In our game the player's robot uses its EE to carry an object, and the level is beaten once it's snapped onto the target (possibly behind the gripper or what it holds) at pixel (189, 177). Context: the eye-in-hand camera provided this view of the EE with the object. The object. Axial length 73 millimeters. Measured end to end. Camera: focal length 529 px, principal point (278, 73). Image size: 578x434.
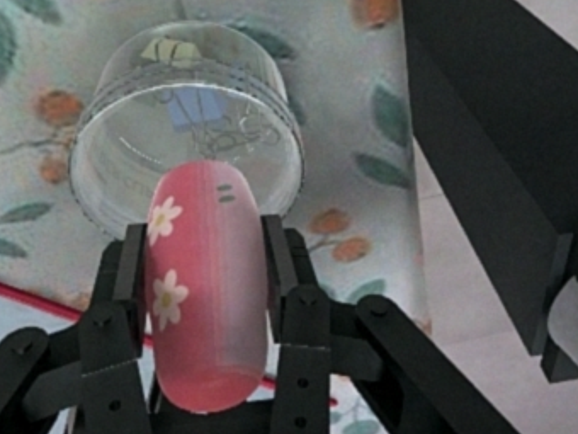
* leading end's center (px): (201, 188)
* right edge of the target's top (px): (304, 179)
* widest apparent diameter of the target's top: 238 px
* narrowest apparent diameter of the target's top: 180 px
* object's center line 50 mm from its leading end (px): (210, 321)
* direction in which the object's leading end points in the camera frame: [-0.16, -0.66, 0.74]
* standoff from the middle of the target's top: 1.31 cm
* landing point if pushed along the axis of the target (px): (202, 165)
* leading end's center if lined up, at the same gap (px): (188, 200)
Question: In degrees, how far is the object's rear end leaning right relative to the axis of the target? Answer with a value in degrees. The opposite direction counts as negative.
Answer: 4
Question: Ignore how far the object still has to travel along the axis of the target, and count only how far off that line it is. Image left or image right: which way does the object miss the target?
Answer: Image right
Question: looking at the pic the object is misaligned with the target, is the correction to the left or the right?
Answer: to the left
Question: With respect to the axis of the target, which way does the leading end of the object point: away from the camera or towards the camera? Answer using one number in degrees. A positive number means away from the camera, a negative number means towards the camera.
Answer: -11
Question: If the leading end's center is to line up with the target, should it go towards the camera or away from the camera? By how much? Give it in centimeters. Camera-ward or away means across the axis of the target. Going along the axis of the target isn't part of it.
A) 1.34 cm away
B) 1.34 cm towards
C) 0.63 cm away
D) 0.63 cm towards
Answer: C
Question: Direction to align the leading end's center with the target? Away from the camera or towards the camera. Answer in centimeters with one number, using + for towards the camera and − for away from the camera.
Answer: -0.63
